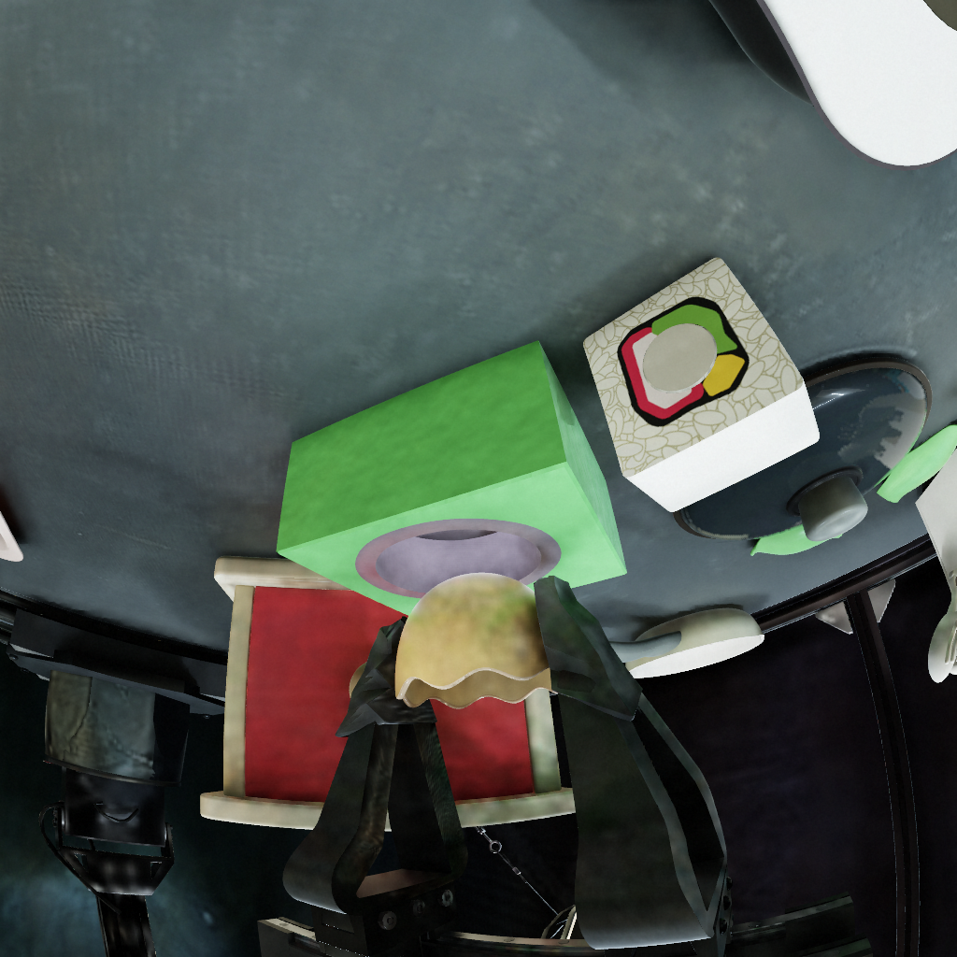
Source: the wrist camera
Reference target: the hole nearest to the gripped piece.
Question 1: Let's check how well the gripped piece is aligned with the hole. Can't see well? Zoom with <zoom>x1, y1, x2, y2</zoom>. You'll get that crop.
<zoom>300, 460, 660, 820</zoom>
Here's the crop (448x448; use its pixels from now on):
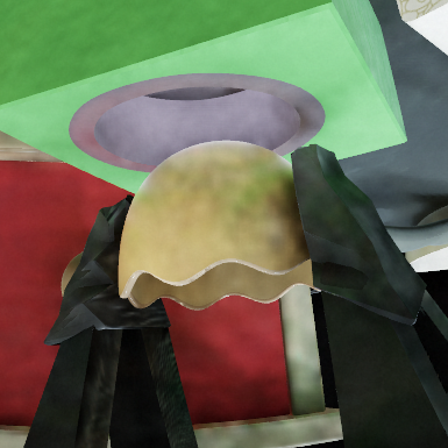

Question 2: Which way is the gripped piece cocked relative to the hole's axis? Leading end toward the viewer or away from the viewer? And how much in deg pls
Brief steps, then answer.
If it were straight, the gripped piece would be seen about 69° from end-on
It's seen about 69° from end-on
Its rear end leans 69 - 69 = 0°
=> 0°

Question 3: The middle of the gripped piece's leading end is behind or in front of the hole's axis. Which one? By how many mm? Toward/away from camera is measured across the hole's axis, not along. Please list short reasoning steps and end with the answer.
Leading end at (217, 148), hole at (197, 133)
Gap along the axis ≈ 2.9 mm
Pushed straight in, it lands at (216, 135)
Its miss has a component of 3.5 px away from the viewer
Scale that way ≈ 1.8 px/mm
Offset = 3.5 / 1.8 = 1.9 mm
=> 1.9 mm behind

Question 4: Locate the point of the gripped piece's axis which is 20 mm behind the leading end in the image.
(225, 241)

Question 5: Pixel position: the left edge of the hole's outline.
(95, 139)

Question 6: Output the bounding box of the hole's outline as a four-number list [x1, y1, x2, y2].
[94, 86, 300, 167]

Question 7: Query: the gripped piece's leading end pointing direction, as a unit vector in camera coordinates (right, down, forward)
[-0.08, -0.83, 0.55]

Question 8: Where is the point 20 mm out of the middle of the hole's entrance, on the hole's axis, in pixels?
(203, 226)
